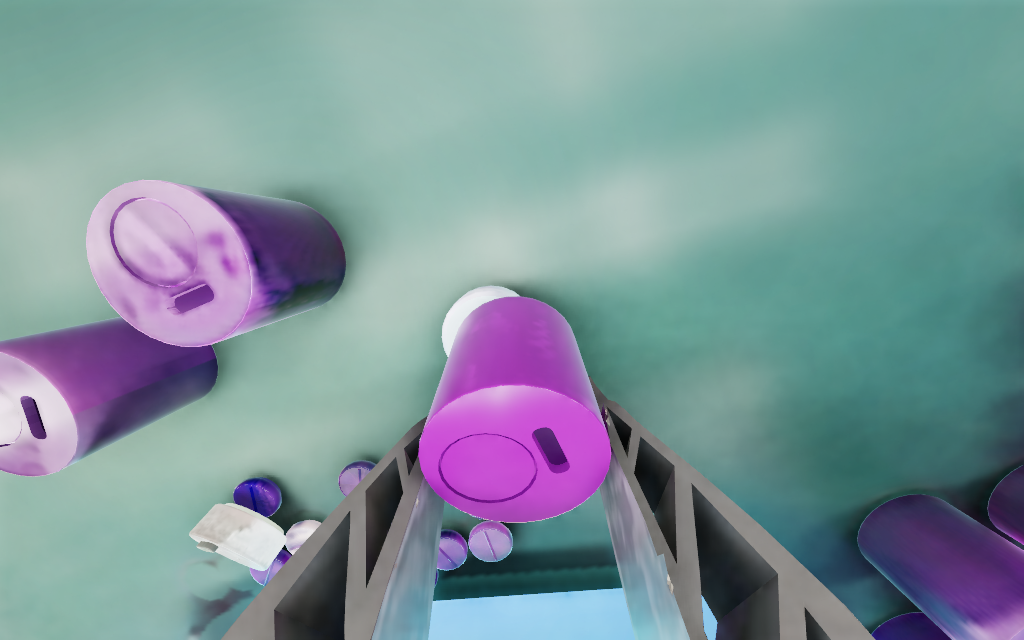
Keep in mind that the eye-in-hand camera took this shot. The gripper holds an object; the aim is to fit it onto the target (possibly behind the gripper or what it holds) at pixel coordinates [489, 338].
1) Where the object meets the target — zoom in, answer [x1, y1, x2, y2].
[410, 250, 680, 520]
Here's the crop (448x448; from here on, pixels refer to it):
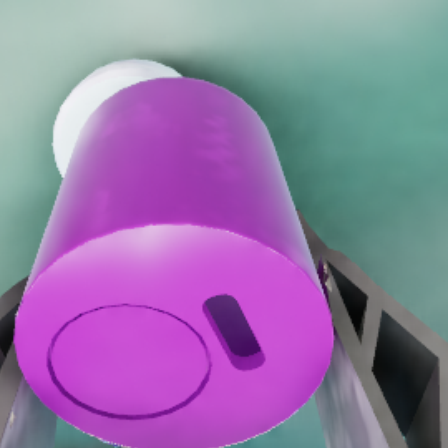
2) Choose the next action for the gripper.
Tilt the object's tail end 3° left and 11° to the near side, pivoting on its leading end. Shift the object 6.5 mm left. Then guide it straight on.
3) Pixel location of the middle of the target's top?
(131, 146)
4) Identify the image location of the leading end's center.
(174, 169)
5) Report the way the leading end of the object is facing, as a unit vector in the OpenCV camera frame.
[0.01, -0.43, 0.90]
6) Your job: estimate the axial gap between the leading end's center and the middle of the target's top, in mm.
4.6 mm
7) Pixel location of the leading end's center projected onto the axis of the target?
(127, 156)
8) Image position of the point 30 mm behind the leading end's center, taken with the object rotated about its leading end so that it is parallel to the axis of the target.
(166, 295)
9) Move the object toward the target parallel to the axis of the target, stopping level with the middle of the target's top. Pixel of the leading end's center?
(174, 158)
